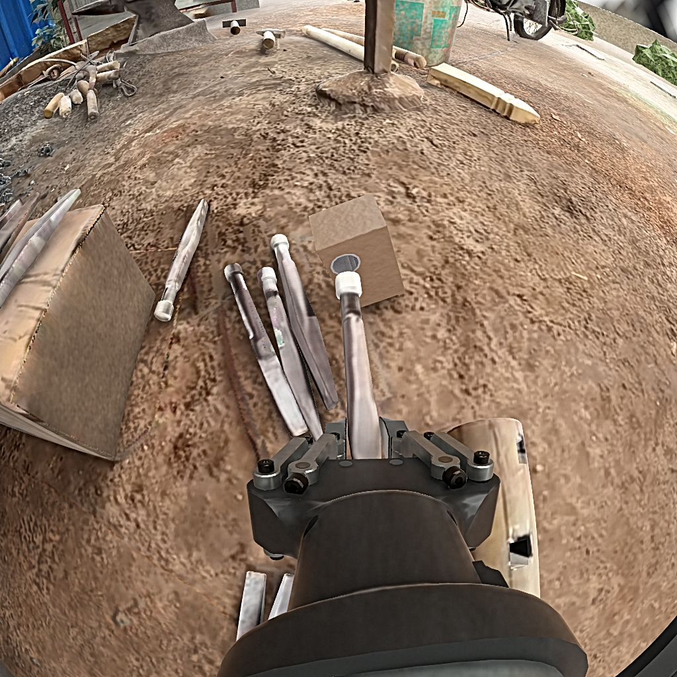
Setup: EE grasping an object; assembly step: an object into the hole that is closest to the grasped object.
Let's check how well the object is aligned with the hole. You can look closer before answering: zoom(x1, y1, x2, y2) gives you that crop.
zoom(260, 200, 410, 350)
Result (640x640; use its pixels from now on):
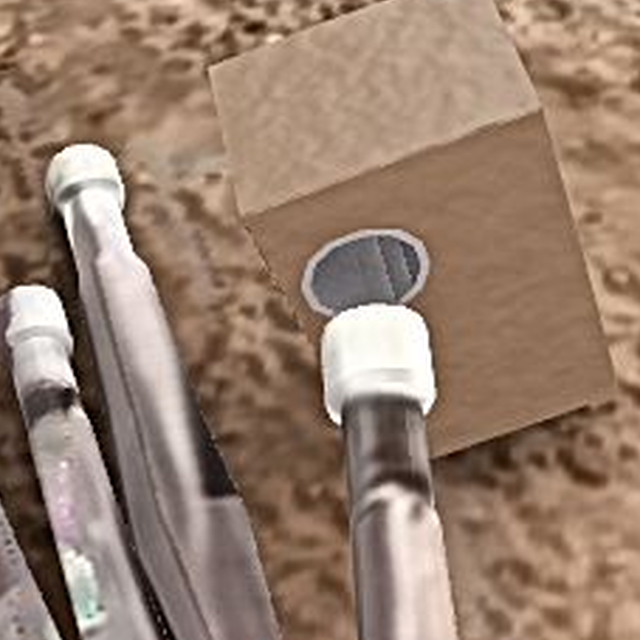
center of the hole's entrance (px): (366,275)
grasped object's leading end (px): (373,330)
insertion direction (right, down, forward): [-0.19, -0.83, 0.52]
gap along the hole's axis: 20 mm
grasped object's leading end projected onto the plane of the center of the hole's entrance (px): (352,256)

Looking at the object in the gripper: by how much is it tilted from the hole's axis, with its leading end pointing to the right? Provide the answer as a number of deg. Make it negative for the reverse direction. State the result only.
8

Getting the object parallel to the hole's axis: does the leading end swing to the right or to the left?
left

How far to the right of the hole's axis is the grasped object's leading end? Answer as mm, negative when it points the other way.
-2

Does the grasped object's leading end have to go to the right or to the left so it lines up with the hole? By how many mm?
right, 2 mm

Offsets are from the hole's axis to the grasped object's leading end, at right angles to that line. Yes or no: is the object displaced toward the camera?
Yes

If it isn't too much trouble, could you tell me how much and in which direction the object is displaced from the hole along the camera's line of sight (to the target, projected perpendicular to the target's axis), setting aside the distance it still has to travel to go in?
6 mm toward the camera

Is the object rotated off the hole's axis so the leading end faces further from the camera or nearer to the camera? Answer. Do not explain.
nearer
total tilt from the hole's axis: 8°
